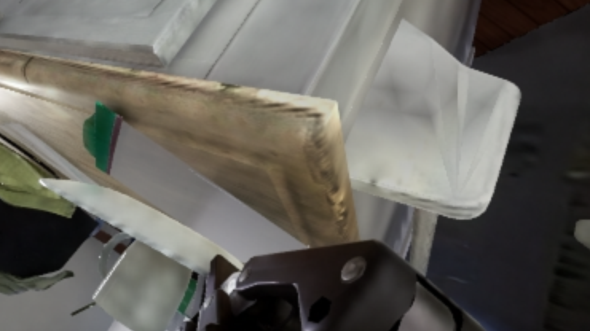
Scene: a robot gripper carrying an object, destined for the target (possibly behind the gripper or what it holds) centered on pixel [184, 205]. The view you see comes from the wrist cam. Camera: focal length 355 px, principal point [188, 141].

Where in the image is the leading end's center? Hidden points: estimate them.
[171, 224]

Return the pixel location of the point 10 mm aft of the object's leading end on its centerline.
[164, 238]

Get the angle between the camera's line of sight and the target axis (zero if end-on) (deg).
78.9

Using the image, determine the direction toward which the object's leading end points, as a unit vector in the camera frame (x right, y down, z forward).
[0.47, -0.84, 0.28]

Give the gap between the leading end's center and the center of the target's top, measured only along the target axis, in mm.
18

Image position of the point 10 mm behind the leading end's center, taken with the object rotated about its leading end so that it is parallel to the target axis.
[163, 237]

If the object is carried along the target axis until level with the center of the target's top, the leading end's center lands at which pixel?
[185, 201]

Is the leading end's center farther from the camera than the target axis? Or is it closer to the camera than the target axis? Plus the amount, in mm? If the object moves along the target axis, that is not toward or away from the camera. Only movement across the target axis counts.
Can't tell exactly from this view: somewhere between 27 mm closer and 3 mm closer. A closer look or another angle would help.

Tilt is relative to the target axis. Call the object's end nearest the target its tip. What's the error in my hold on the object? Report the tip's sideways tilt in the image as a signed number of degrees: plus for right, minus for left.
-3.4°

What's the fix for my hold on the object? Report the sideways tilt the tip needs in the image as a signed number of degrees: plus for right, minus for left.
3.4°

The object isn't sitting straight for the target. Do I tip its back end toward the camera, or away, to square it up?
Toward

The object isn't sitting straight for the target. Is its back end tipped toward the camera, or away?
Away
